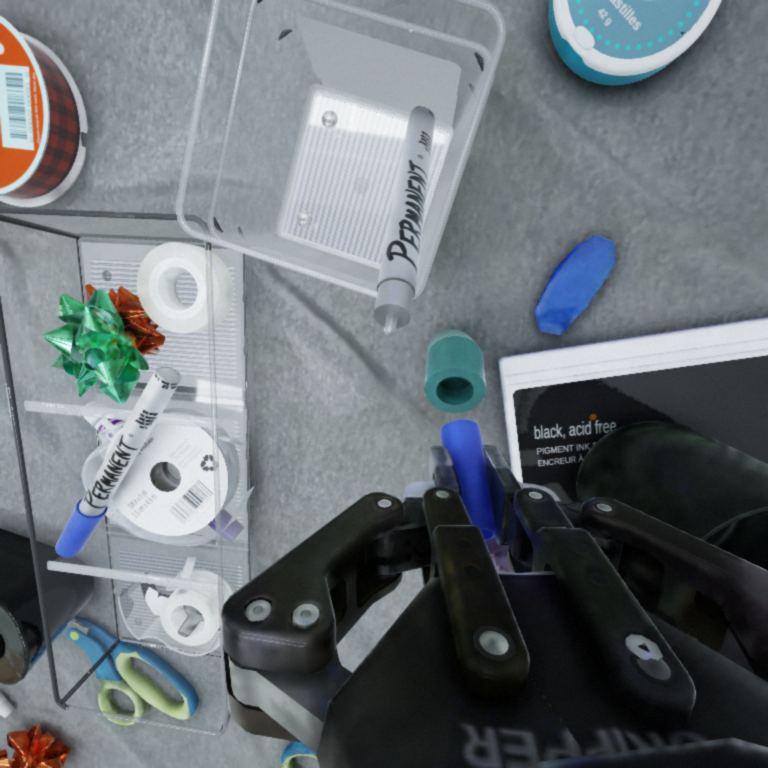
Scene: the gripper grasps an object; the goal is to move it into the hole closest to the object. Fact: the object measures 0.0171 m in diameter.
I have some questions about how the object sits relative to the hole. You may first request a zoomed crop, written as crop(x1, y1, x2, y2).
crop(310, 280, 580, 550)
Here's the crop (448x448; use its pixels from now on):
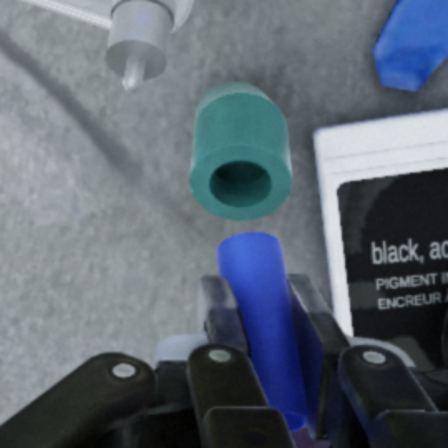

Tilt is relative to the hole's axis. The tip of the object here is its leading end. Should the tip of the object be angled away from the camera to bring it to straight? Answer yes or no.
yes

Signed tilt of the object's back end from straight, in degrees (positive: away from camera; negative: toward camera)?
+11°

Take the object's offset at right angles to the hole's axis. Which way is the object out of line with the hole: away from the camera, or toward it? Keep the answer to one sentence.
It is out of line toward the camera.

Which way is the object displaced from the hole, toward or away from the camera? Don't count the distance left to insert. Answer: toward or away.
toward

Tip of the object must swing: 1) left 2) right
2

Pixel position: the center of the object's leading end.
(248,249)

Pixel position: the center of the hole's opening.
(240,184)

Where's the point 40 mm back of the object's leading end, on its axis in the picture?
(271,401)

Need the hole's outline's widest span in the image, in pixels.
63 px

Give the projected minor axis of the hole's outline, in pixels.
47 px

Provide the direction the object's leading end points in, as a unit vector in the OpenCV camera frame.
[-0.01, -0.77, 0.63]

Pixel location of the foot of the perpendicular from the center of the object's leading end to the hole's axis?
(240,254)

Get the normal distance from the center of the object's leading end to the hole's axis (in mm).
3 mm
